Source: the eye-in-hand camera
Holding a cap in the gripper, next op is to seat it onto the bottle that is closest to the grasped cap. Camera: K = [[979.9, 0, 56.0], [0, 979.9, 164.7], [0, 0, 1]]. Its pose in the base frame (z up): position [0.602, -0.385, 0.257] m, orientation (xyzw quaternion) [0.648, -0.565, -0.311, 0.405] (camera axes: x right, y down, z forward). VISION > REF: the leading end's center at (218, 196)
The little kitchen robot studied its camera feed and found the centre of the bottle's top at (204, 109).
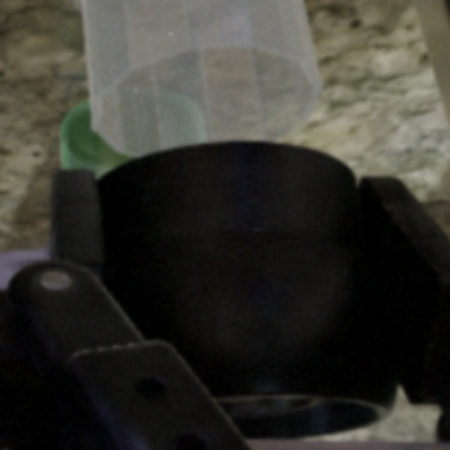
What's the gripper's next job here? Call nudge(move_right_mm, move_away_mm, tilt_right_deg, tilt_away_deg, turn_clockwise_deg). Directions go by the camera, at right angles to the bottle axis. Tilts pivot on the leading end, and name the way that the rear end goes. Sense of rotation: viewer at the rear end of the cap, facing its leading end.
nudge(-0.2, -4.9, 3, -4, 0)

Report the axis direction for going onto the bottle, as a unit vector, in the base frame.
[0.00, 0.00, -1.00]

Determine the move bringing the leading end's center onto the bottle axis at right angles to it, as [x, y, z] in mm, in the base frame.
[4.5, 1.9, 0.0]

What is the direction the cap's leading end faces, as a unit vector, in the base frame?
[0.09, -0.03, -1.00]

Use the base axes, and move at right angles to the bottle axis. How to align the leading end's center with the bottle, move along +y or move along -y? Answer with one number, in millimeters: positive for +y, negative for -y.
2

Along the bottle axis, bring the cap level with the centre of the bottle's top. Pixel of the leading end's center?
(207, 122)
